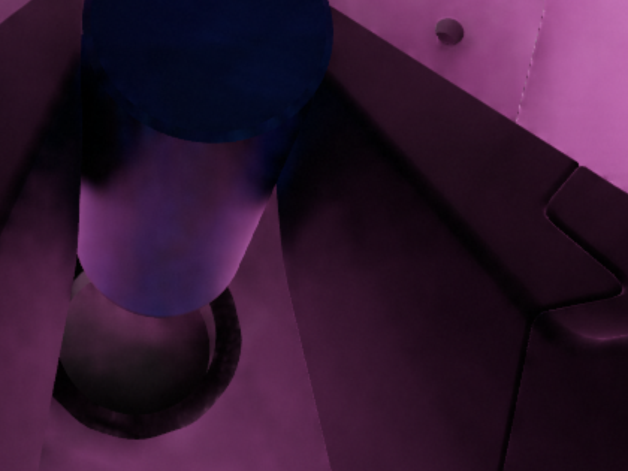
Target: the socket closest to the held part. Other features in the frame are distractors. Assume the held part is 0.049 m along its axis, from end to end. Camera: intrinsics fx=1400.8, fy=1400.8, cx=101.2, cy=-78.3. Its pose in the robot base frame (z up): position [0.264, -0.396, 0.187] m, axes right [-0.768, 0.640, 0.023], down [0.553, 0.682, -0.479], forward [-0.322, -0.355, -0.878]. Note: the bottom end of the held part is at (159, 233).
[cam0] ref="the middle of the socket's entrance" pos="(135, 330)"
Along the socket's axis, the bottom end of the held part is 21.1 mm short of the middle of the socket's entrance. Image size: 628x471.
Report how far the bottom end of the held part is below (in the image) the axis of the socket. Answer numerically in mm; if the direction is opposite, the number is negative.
-4.5

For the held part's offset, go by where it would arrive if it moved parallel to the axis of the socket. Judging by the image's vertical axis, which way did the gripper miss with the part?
Up

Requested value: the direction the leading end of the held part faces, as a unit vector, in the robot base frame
[0.00, -0.01, -1.00]

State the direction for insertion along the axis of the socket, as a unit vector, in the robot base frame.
[0.00, 0.00, -1.00]

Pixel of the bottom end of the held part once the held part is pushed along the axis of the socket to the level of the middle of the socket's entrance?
(147, 288)

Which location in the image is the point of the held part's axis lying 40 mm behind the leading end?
(195, 75)

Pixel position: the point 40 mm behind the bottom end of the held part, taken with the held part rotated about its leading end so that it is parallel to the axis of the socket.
(193, 70)

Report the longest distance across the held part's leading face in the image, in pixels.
171 px

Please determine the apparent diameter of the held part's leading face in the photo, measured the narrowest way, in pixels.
165 px

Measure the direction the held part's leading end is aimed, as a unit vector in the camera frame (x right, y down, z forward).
[-0.03, 0.47, 0.88]

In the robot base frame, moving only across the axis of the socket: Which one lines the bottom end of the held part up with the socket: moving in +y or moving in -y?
+y

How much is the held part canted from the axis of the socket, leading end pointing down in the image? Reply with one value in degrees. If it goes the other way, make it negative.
-1

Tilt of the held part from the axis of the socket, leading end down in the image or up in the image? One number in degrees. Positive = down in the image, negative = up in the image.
-1

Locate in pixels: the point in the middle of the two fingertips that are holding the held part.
(168, 62)

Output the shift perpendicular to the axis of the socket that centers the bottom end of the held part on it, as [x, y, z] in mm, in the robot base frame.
[3.9, 2.6, 0.0]
